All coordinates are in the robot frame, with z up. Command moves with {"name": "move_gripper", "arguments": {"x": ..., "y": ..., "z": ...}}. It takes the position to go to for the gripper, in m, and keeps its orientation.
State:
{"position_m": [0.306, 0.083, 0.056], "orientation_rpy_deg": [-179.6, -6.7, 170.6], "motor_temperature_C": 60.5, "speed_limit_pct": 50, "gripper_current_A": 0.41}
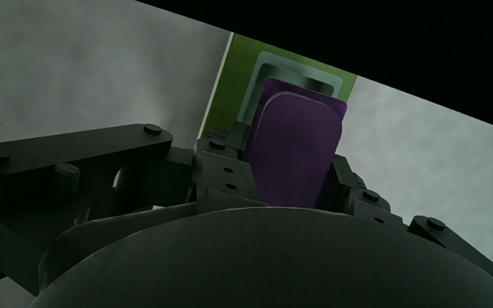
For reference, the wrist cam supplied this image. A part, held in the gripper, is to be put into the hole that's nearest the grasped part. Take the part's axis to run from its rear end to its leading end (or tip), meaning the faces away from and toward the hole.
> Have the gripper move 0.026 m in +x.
{"name": "move_gripper", "arguments": {"x": 0.332, "y": 0.083, "z": 0.056}}
